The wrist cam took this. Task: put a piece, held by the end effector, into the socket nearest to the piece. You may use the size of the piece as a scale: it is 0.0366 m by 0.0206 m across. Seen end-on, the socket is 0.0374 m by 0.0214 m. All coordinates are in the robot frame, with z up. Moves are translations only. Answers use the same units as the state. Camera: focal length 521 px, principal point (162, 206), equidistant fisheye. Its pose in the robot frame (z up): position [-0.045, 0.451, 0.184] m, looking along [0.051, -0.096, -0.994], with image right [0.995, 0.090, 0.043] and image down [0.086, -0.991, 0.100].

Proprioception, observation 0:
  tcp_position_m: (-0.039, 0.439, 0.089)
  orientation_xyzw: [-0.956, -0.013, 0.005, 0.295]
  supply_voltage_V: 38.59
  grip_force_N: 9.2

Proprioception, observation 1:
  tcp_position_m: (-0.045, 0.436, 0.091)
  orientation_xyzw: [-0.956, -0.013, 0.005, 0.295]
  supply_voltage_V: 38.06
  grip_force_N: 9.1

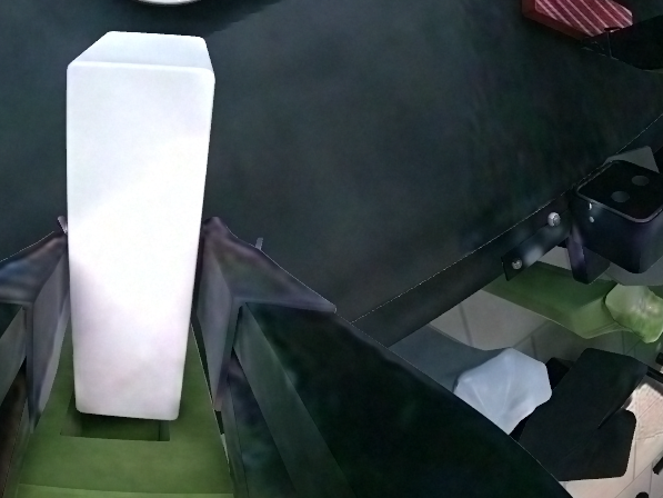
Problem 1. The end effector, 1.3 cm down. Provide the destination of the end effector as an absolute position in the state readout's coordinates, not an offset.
(-0.045, 0.436, 0.078)
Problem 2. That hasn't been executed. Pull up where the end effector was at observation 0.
(-0.039, 0.439, 0.089)
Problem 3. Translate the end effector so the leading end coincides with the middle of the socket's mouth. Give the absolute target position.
(-0.048, 0.427, 0.094)
